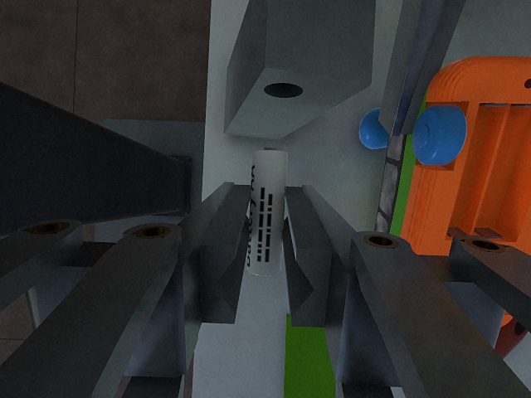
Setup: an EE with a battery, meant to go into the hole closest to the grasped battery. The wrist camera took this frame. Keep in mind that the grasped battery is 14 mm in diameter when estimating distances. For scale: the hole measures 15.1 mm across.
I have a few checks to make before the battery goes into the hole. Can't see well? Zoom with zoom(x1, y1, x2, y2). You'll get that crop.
zoom(130, 60, 380, 310)
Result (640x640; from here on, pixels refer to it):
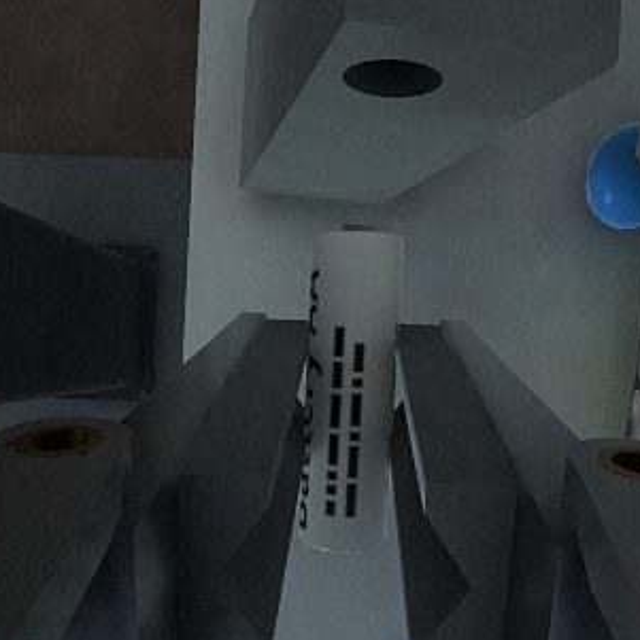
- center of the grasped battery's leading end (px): [359, 225]
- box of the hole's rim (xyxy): [342, 59, 442, 97]
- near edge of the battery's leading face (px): [358, 222]
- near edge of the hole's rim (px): [394, 59]
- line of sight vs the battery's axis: 86 degrees
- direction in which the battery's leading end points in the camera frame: [0.05, -0.99, -0.10]
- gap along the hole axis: 21.7 mm
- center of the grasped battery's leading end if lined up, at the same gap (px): [384, 223]
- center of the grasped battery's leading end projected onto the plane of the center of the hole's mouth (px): [366, 85]
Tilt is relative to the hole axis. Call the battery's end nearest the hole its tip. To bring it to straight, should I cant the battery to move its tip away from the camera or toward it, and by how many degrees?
Tip away from the camera, 6°
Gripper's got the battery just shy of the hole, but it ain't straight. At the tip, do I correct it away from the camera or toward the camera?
Away
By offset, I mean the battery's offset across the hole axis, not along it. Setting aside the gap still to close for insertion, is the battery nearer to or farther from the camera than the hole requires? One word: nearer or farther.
farther
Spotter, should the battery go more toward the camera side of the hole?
Yes
